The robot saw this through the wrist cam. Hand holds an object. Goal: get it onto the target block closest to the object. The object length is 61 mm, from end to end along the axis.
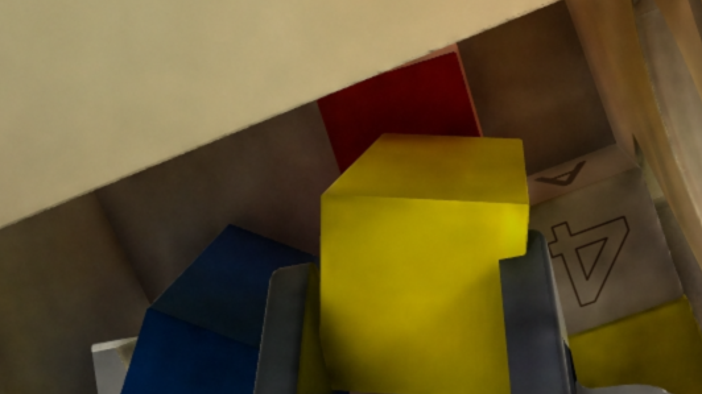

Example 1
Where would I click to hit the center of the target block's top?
(426, 211)
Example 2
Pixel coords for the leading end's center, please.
(448, 209)
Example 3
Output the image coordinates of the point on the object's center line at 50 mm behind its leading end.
(426, 289)
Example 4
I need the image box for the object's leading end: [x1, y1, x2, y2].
[378, 132, 522, 284]
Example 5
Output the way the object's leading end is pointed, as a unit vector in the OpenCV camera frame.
[0.13, -0.26, 0.96]
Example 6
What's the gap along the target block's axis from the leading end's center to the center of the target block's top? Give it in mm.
Hard to tell when looking along the axis: about 0 to 5 mm. A side view would settle it.
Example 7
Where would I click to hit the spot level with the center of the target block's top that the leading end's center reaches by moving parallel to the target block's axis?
(448, 208)
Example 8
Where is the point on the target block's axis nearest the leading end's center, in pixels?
(426, 212)
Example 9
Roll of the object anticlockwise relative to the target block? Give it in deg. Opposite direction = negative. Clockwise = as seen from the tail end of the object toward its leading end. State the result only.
-19
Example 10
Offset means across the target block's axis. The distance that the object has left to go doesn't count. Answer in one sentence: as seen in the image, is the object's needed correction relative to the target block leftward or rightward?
Its needed correction is leftward.
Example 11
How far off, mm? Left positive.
-4.4 mm
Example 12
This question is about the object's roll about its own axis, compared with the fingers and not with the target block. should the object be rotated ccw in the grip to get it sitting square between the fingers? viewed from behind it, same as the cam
yes
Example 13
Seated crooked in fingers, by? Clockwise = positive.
+14°
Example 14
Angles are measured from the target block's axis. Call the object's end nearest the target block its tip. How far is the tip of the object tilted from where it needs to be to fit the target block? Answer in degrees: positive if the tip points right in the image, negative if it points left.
+3°
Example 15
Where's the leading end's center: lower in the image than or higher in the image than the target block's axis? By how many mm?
higher, 0.6 mm
